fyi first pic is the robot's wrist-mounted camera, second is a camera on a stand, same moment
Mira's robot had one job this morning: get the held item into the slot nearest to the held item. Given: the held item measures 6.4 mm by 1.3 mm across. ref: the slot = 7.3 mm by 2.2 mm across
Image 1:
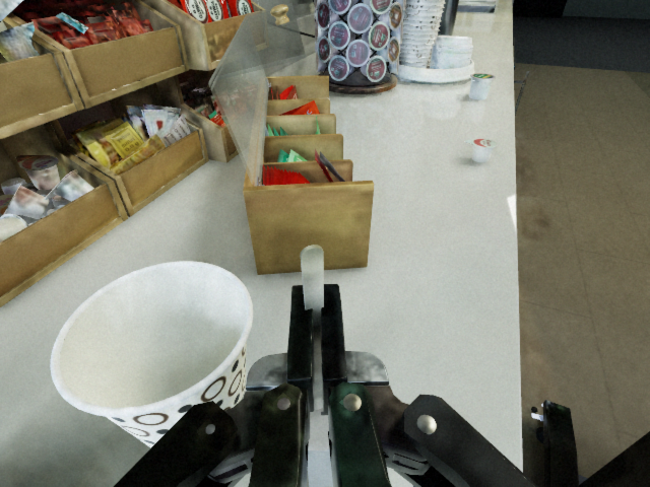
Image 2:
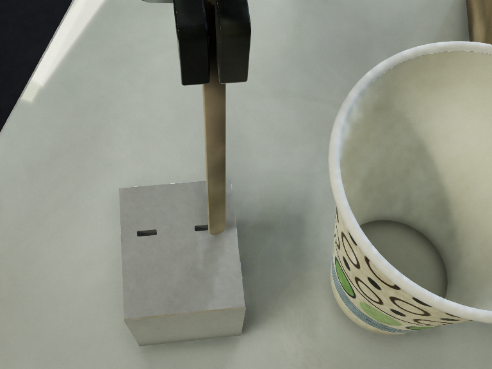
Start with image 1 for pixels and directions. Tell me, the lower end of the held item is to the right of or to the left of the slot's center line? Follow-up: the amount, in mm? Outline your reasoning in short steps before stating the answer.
Bottom at (319, 408), slot at (327, 413)
Gap along the axis ≈ 0.6 mm
Pushed straight in, it lands at (319, 408)
Its miss has a component of 8.2 px to the left
Scale that way ≈ 1.8 px/mm
Offset = 8.2 / 1.8 = 4.6 mm
So: 4.6 mm left

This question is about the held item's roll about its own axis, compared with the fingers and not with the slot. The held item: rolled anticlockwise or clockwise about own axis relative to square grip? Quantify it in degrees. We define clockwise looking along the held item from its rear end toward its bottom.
14 deg anticlockwise

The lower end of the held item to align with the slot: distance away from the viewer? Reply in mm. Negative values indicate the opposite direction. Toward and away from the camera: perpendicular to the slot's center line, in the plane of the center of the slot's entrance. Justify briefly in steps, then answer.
Image 1: bottom at (319, 408), slot at (327, 413)
Image 2: bottom at (217, 233), slot at (204, 227)
Let g be the gap along the axis, d the offset away from image 1's camera, and s the offset to the right in image 1
s ≈ -4.6 mm
In image 1 it looks 2.6 mm out along the axis: 0.44 g + 0.9 d + 0.02 s = 2.6
In image 2 it looks -2.3 mm out along the axis: 0.35 g - 0.94 d - 0.02 s = -2.3
Solving: g = 0.5 mm, d = 2.7 mm
So: -2.7

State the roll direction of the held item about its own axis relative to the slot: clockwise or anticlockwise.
Anticlockwise

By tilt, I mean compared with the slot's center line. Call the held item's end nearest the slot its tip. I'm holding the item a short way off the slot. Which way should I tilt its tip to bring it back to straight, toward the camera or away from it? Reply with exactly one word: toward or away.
toward

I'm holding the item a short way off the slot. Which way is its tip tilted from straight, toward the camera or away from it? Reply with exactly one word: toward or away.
away
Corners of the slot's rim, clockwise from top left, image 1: (320, 411), (334, 411), (334, 414), (321, 415)
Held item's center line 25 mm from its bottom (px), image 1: (318, 392)
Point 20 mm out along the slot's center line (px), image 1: (327, 394)
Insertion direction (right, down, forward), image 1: [0.00, 0.78, 0.62]
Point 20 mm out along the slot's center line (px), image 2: (203, 207)
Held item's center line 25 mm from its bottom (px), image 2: (216, 195)
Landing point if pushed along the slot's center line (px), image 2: (217, 233)

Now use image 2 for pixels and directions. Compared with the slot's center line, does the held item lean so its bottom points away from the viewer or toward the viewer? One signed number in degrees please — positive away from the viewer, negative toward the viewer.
-11

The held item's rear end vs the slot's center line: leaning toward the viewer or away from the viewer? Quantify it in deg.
11 deg away
